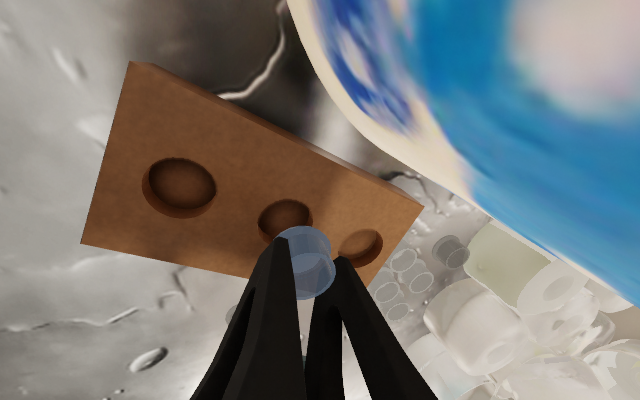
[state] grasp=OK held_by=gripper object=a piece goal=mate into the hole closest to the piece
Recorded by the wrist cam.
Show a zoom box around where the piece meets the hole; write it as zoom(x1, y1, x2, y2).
zoom(190, 170, 370, 350)
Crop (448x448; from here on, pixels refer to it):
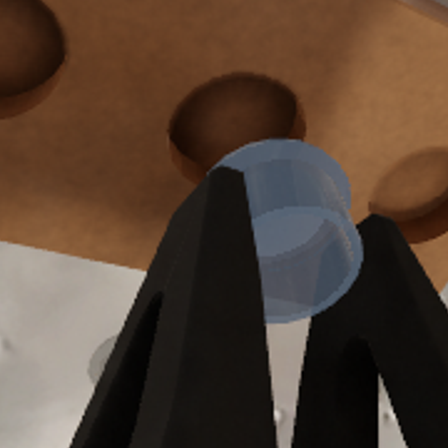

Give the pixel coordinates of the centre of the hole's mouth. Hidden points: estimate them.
(238, 135)

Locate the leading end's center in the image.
(271, 203)

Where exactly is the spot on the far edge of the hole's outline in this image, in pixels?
(254, 188)

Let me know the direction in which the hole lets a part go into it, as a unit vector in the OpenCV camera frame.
[-0.26, -0.44, 0.86]

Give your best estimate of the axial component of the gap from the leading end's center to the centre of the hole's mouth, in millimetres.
25 mm

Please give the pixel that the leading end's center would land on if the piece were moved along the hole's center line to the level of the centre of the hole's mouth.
(244, 117)

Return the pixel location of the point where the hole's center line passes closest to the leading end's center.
(263, 224)

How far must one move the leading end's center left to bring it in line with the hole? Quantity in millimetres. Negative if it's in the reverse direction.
2

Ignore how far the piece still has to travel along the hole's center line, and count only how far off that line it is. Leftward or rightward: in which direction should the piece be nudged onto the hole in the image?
Leftward

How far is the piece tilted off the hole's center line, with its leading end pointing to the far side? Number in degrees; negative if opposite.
0

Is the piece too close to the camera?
Yes.

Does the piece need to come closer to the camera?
No.
